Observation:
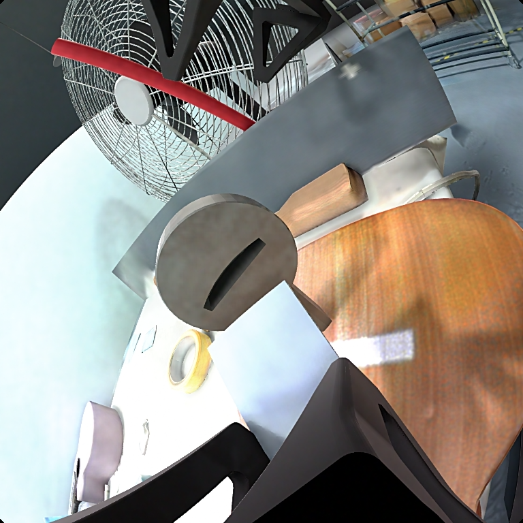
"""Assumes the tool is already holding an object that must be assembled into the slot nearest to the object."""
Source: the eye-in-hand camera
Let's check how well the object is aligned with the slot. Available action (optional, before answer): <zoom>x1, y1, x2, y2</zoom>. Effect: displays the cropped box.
<zoom>120, 180, 440, 500</zoom>
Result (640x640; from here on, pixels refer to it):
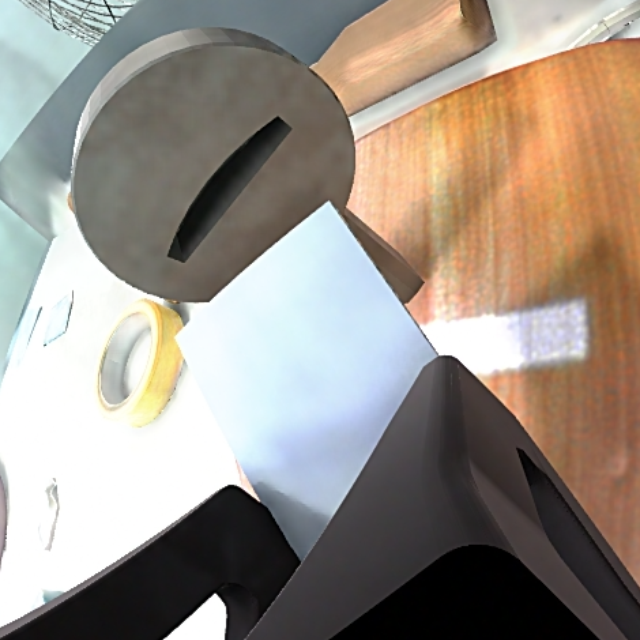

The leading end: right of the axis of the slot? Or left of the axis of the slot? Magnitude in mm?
2.3 mm left

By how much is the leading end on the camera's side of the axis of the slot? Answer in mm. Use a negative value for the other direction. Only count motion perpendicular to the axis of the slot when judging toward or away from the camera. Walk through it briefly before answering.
Leading end at (244,276), slot at (221,190)
Gap along the axis ≈ 32.5 mm
Pushed straight in, it lands at (203,176)
Its miss has a component of 19.6 px closer to the camera
Scale that way ≈ 4.26 px/mm
Offset = 19.6 / 4.26 = 4.6 mm
Answer: 4.6

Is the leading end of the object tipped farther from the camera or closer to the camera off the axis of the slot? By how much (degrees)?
27 degrees closer

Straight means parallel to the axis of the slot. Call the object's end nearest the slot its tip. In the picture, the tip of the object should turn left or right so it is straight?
right

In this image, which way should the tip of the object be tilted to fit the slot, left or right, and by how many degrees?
Right, 5 degrees

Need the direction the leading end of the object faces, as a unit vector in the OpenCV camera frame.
[-0.49, -0.71, 0.51]
